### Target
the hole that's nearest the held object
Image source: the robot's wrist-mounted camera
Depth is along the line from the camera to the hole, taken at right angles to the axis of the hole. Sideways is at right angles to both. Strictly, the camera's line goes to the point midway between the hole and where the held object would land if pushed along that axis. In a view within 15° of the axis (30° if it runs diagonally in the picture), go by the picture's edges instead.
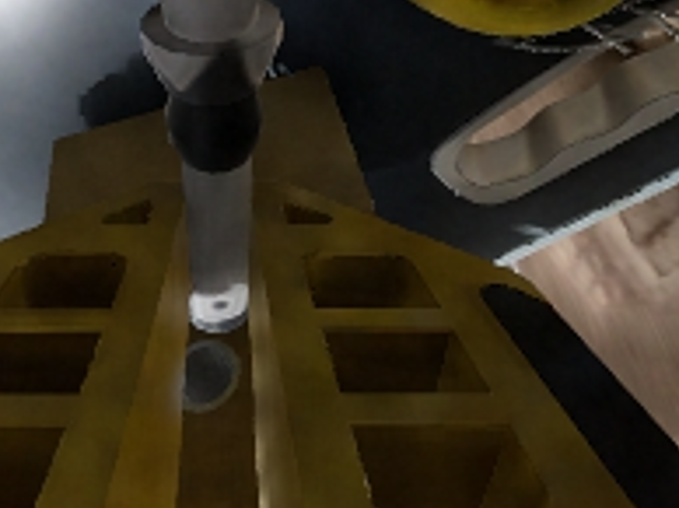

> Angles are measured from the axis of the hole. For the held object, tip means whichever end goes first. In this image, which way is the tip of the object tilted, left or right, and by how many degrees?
Left, 13 degrees
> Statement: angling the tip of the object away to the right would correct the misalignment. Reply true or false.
true
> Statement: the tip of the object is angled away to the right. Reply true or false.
false
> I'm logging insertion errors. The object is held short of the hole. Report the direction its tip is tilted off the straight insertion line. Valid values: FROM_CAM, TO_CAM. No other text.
FROM_CAM
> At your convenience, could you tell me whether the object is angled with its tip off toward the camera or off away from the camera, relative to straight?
Away
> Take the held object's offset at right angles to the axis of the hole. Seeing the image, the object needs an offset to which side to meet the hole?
The left
